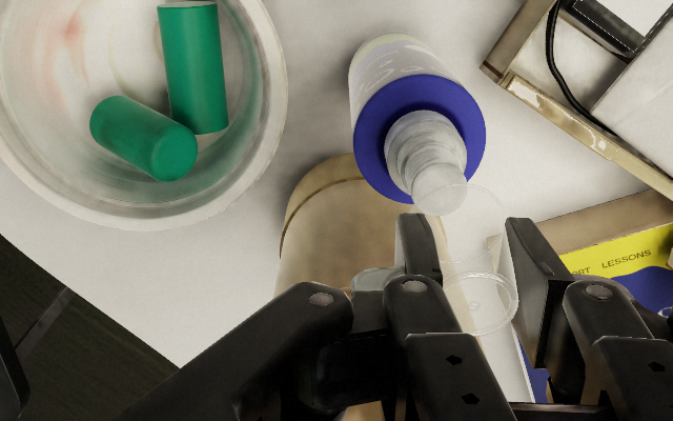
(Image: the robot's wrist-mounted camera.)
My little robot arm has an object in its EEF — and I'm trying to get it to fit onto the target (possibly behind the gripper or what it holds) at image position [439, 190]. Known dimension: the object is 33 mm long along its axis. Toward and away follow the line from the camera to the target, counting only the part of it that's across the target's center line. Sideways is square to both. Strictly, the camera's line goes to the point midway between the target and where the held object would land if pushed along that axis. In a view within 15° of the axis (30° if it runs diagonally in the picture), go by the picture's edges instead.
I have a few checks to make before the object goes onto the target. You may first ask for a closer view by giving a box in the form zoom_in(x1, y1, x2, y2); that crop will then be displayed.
zoom_in(350, 110, 560, 320)
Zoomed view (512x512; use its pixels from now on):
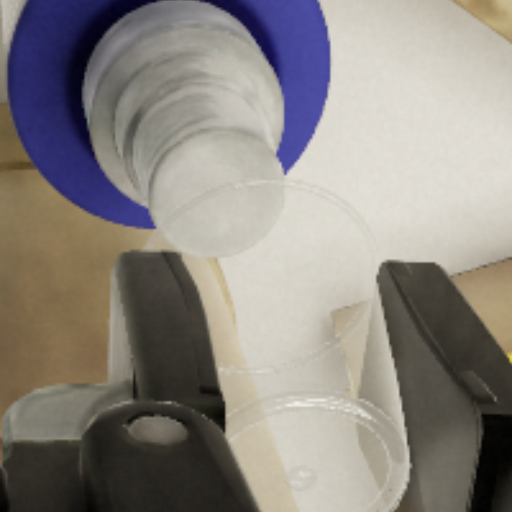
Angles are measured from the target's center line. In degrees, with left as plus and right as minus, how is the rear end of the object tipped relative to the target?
+6°
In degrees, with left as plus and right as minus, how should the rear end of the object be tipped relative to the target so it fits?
-6°
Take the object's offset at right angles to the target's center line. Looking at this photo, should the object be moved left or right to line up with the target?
It should be moved left.
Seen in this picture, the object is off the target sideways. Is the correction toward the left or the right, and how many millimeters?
Toward the left, 0.7 mm
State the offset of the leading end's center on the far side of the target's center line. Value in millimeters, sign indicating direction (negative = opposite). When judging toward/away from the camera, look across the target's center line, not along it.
2.9
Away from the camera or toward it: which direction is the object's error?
Away from the camera.
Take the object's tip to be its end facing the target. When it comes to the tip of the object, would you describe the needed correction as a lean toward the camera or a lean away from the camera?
Away
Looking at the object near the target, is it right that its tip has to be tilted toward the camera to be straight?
No
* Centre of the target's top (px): [217, 195]
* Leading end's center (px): [257, 278]
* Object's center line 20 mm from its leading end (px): [282, 392]
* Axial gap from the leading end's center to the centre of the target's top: 20.5 mm
